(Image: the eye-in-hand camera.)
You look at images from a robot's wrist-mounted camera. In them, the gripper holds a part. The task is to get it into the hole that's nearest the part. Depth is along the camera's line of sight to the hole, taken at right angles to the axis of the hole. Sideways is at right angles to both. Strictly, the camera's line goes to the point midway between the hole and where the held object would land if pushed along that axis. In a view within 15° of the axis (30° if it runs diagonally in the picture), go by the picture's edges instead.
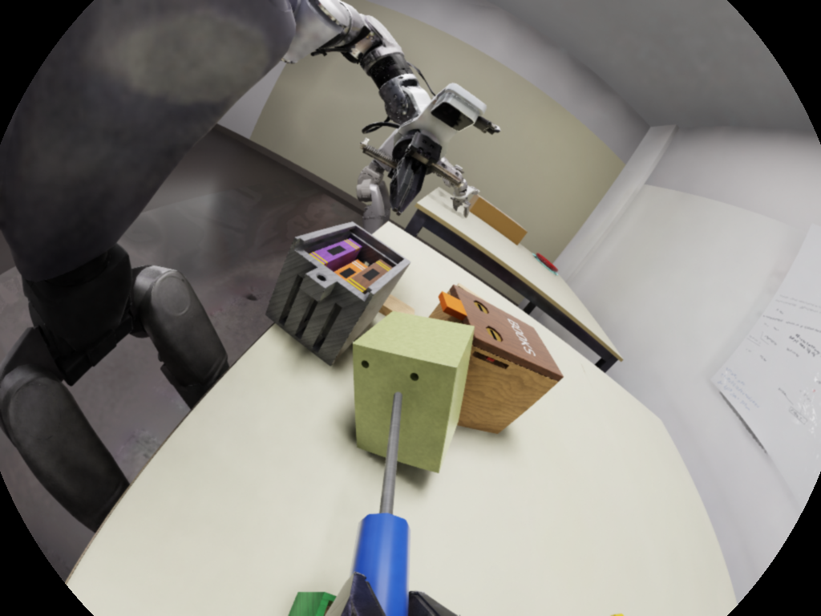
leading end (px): (398, 393)
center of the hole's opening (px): (414, 376)
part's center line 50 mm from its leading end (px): (390, 464)
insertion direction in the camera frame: [0.34, -0.30, 0.89]
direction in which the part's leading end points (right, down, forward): [0.02, -0.30, 0.95]
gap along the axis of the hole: 15.9 mm
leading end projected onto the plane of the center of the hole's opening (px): (408, 378)
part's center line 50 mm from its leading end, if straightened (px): (350, 459)
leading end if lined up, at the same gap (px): (404, 392)

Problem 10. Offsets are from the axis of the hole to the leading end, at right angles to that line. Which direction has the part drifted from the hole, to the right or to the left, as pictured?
It has drifted to the left.

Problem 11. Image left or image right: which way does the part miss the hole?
Image left

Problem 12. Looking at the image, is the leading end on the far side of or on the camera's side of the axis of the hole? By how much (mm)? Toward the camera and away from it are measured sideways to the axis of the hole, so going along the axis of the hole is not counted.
far side, 3.0 mm

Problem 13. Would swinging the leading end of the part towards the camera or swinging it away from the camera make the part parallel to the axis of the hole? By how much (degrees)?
towards, 10°

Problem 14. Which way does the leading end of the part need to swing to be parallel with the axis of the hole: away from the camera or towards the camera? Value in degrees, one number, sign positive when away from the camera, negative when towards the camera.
-10

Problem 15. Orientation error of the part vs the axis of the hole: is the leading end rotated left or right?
left

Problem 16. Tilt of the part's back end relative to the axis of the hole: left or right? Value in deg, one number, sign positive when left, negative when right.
-16
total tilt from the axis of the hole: 19°
